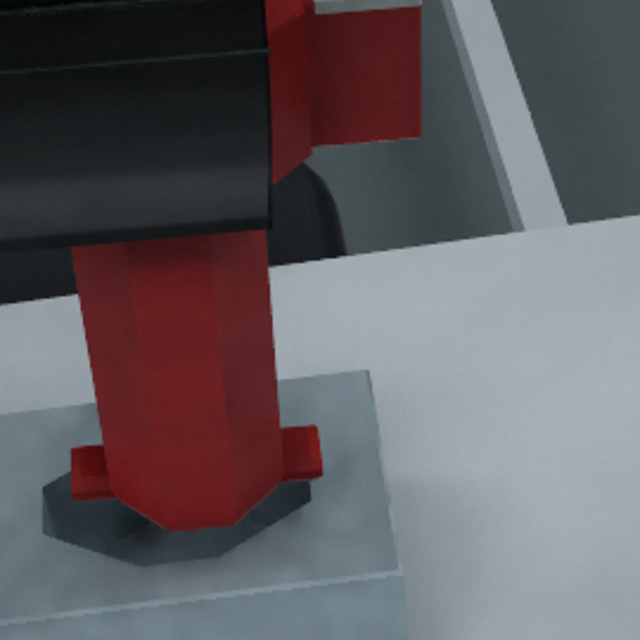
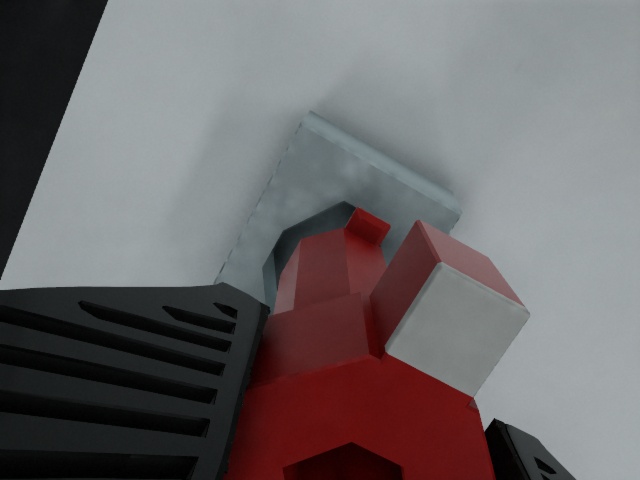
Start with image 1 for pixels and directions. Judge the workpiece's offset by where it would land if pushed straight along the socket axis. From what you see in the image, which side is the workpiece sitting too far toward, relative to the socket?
The right

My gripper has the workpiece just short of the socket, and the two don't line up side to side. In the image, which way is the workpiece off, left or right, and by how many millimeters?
Right, 3.0 mm

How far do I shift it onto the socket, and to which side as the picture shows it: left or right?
3.0 mm to the left

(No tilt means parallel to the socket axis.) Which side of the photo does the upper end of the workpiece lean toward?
The right.

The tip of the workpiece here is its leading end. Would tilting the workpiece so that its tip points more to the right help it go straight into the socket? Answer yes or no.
yes

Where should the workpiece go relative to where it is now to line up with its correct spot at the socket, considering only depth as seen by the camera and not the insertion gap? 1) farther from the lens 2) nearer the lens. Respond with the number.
1

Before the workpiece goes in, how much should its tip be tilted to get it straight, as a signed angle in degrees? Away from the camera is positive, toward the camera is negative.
-3.6°

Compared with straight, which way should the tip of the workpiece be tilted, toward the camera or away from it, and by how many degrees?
Toward the camera, 3.6°
